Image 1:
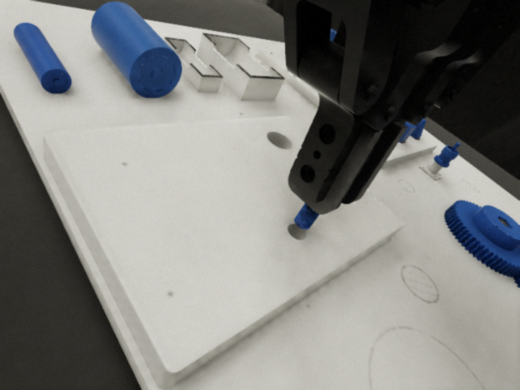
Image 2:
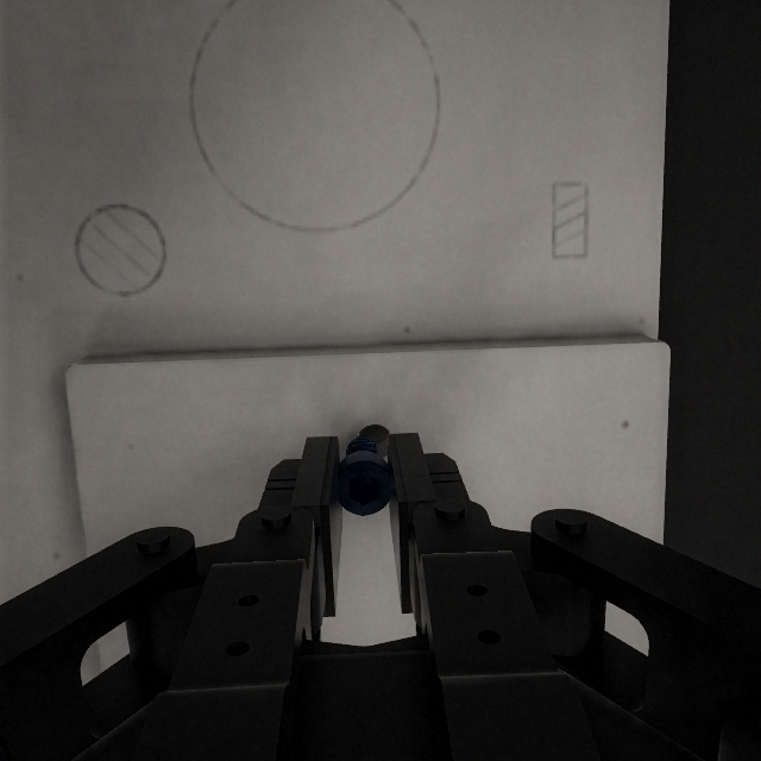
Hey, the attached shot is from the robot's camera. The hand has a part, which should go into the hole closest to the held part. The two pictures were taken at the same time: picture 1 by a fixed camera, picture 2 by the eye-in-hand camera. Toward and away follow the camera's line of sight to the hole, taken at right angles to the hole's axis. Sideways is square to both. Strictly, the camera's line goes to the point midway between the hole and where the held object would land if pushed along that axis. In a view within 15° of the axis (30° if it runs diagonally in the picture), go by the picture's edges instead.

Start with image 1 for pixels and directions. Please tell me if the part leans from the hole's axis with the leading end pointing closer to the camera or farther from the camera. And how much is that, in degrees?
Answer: 0 deg
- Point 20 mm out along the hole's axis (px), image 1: (319, 200)

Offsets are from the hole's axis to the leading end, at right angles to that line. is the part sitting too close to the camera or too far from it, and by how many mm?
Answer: too far from the camera, 3.6 mm

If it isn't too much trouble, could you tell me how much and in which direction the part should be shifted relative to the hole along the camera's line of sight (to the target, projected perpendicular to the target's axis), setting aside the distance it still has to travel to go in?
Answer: 3.6 mm toward the camera
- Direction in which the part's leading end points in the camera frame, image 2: [-0.04, -0.18, 0.98]
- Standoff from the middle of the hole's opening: 2.6 mm
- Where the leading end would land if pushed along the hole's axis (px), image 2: (362, 448)
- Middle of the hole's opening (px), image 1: (297, 231)
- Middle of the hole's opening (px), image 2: (374, 442)
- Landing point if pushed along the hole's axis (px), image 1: (299, 226)
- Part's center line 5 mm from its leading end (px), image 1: (307, 215)
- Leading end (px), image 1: (302, 223)
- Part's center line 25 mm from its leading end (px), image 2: (363, 484)
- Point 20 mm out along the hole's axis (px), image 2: (376, 465)
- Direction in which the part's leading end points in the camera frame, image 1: [-0.37, 0.70, 0.61]
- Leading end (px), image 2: (362, 451)
